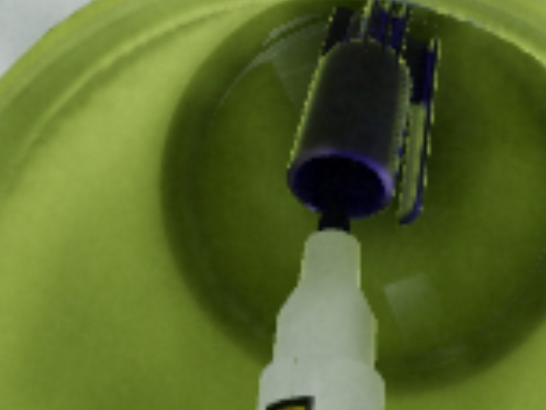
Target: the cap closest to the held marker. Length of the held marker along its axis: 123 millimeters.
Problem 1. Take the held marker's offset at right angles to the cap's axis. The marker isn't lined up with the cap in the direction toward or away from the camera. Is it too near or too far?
Too near
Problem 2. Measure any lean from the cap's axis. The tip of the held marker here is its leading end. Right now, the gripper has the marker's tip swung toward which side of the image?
Left
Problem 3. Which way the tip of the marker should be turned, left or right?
It should be turned to the right.
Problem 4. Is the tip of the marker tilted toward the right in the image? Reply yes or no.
no
